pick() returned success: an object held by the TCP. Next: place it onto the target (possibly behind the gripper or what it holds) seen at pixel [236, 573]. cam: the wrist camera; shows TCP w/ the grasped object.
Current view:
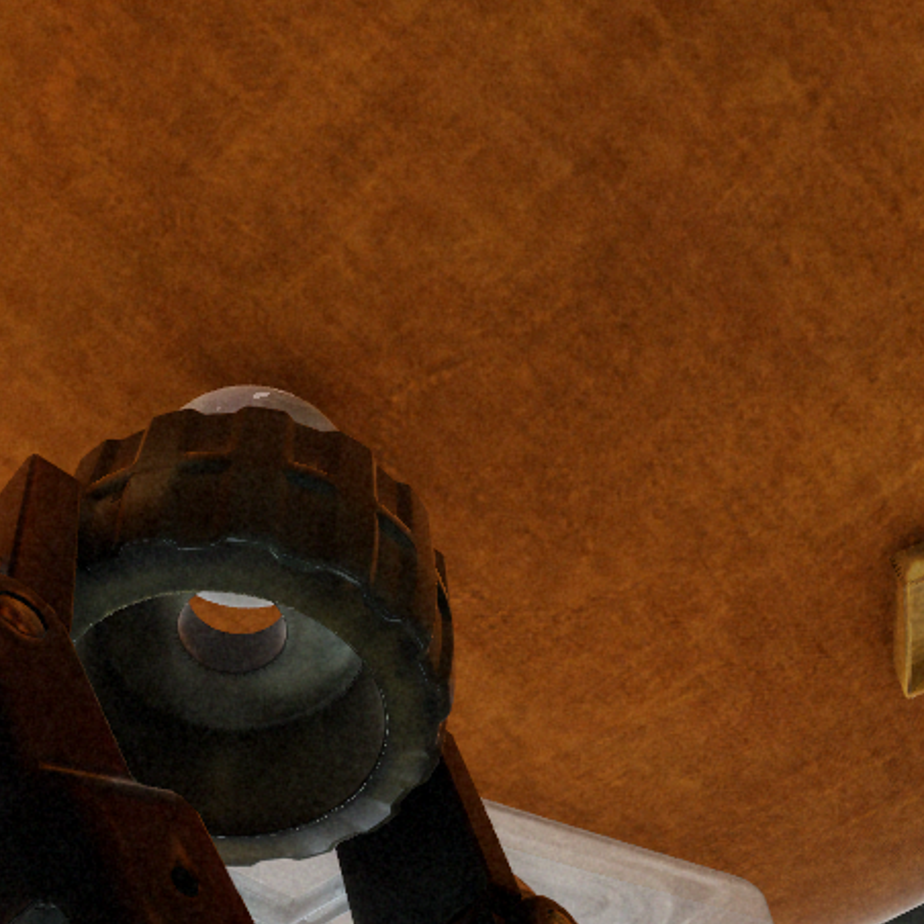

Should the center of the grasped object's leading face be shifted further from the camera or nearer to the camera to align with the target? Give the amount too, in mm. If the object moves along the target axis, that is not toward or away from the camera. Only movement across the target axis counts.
2.8 mm further
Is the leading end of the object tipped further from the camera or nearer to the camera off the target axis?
further
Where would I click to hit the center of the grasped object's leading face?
(238, 589)
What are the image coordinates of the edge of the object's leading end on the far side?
(214, 736)
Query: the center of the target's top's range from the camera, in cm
15.9 cm
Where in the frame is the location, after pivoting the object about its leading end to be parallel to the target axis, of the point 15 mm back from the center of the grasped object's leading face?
(226, 667)
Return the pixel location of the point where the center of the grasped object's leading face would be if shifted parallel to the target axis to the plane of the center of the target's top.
(242, 561)
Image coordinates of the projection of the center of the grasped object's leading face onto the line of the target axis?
(231, 601)
